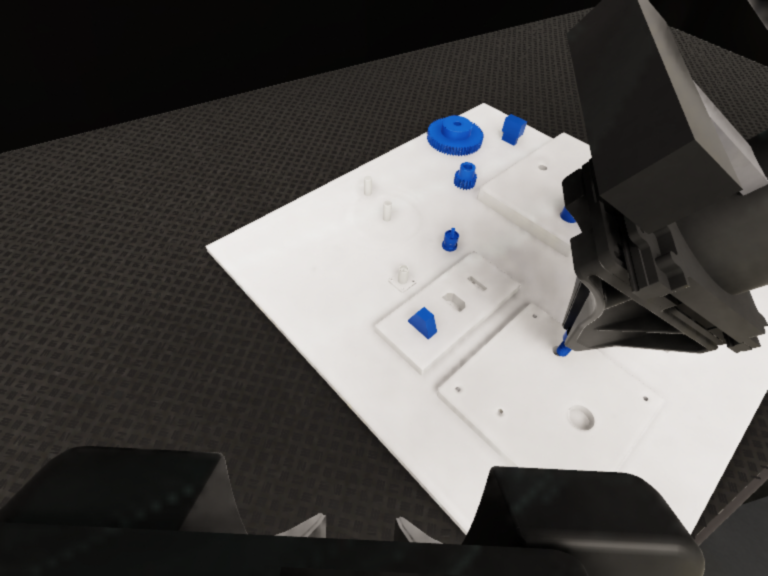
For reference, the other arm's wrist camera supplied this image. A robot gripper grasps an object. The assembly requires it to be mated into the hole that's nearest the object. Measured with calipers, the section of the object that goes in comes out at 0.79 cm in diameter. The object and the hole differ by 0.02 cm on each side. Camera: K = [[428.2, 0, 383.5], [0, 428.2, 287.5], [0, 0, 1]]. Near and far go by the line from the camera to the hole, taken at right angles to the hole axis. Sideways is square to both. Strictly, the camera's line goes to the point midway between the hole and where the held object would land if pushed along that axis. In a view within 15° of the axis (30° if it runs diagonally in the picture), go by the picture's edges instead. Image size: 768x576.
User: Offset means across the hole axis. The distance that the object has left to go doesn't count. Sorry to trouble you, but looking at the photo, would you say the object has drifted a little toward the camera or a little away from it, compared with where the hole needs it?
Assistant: toward
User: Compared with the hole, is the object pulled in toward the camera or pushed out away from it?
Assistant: Pulled in
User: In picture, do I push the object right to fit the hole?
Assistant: No
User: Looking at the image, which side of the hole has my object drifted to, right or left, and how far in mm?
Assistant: Right, 2 mm
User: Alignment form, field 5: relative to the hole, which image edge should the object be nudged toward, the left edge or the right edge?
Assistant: Left edge
